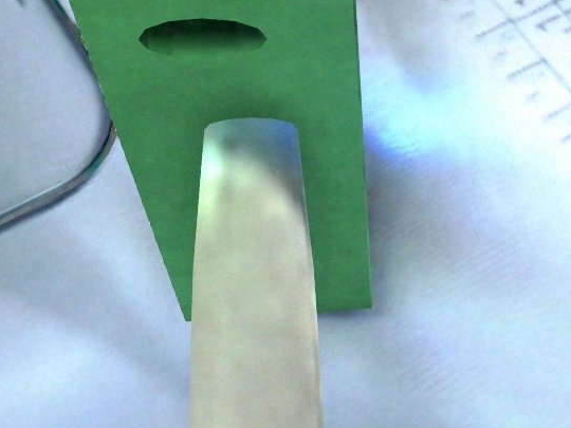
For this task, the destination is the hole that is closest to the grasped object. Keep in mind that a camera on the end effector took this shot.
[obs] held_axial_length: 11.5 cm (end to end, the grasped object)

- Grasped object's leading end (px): [250, 128]
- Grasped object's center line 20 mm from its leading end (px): [253, 292]
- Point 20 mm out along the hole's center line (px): [203, 197]
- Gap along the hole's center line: 8.3 mm
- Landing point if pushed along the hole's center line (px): [249, 66]
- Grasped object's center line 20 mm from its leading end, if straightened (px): [255, 291]
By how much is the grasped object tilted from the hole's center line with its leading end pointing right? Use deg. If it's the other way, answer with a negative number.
0
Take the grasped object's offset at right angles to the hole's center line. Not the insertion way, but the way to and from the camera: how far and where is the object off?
4.6 mm too far from the camera
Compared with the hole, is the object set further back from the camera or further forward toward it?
Further back
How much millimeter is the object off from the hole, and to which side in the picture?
5.0 mm to the right
